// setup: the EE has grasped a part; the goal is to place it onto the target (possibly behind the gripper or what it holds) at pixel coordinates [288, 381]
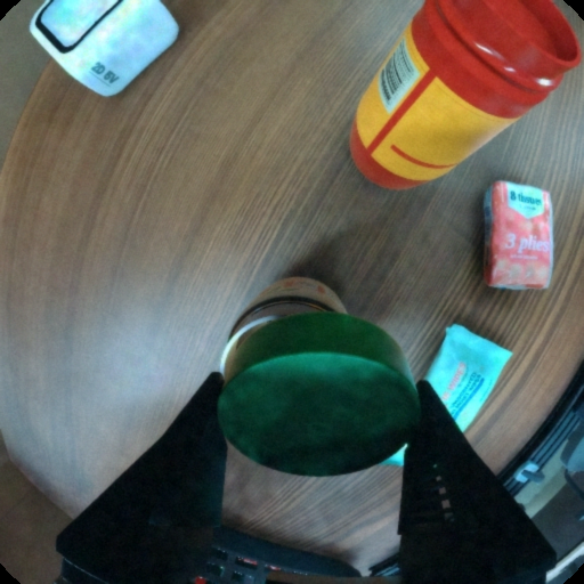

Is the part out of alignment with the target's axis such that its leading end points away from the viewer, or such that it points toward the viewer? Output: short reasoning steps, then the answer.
Leading end at [319, 389]
10 mm back along its center line: [318, 410]
If it were straight, that would be at [319, 404]
The difference has a component of 5.6 px away from the viewer
At about 2.34 px/mm, that's 5.6 / 2.34 = 2.4 mm
Its back end leans asin(2.4 / 10) = 14° that way, so its leading end points toward the viewer
Answer: Toward
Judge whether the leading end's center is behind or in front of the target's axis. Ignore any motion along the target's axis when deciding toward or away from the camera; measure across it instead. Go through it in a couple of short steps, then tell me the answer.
Leading end at [319, 389], target at [288, 381]
Gap along the axis ≈ 11.9 mm
Pushed straight on, it lands at [318, 374]
Its miss has a component of 9.3 px toward the viewer
Scale that way ≈ 2.08 px/mm
Offset = 9.3 / 2.08 = 4.5 mm
Answer: In front
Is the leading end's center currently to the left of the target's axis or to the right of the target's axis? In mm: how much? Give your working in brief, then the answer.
Leading end at [319, 389], target at [288, 381]
Gap along the axis ≈ 11.9 mm
Pushed straight on, it lands at [318, 374]
Its miss has a component of 30.2 px to the right
Scale that way ≈ 2.42 px/mm
Offset = 30.2 / 2.42 = 12.5 mm
Answer: Right, 12.5 mm
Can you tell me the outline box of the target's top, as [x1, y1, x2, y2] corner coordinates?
[220, 314, 358, 434]
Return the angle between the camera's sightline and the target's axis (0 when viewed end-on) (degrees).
30°
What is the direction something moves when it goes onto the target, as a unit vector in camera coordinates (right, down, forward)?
[0.08, -0.19, 0.98]
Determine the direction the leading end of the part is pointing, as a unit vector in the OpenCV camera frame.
[0.09, -0.42, 0.90]
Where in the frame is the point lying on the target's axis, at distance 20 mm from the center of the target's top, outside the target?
[282, 409]
